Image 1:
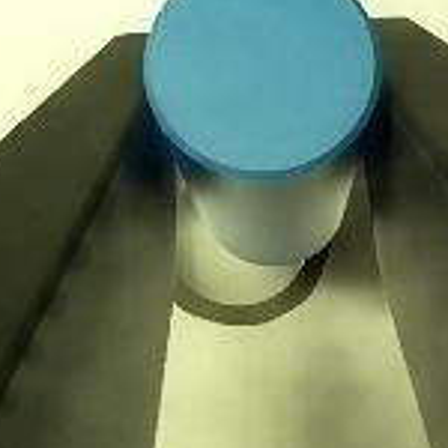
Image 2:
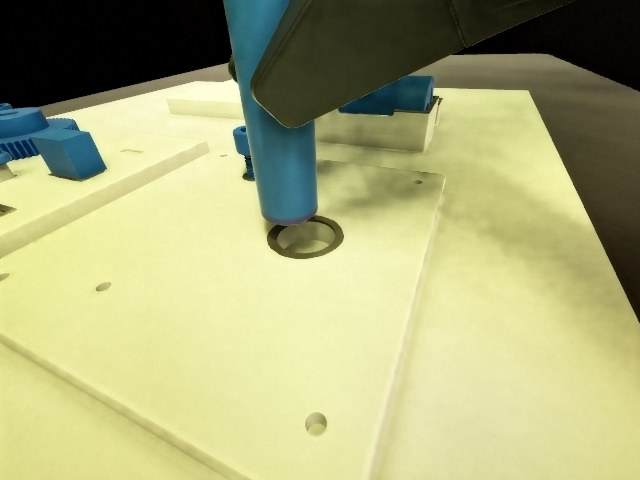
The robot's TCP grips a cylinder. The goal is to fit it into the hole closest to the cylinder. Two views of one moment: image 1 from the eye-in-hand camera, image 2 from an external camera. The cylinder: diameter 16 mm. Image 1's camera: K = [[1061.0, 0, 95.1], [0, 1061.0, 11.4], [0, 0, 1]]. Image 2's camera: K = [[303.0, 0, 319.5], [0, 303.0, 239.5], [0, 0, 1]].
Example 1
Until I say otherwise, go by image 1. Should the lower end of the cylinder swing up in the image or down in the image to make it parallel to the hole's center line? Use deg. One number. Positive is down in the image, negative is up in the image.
0

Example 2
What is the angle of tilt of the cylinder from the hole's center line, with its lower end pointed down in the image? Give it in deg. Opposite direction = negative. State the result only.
0

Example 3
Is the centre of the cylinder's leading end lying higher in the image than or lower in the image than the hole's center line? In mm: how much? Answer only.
higher, 3 mm

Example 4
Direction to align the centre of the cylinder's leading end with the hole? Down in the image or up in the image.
down

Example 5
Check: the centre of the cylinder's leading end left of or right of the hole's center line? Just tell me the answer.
right

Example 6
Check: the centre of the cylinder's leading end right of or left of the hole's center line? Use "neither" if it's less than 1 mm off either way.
right

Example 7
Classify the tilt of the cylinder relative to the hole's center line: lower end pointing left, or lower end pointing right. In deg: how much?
right, 3°

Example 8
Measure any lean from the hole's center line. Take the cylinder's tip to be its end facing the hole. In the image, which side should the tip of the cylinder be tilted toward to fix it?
Left
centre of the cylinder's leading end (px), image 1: (270, 193)
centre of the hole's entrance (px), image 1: (235, 229)
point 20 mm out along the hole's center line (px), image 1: (237, 199)
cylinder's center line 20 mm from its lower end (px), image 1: (267, 154)
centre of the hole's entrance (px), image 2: (305, 234)
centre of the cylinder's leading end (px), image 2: (289, 209)
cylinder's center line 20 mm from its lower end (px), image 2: (282, 140)
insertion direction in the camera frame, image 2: [0.05, 0.81, 0.59]
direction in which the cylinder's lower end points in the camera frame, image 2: [0.03, 0.78, 0.63]
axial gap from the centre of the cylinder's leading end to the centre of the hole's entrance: 7 mm
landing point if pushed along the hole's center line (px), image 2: (292, 230)
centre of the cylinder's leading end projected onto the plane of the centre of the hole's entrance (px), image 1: (268, 204)

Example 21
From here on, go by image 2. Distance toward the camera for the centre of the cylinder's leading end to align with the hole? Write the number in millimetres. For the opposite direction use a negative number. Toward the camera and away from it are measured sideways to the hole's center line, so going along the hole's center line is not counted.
3
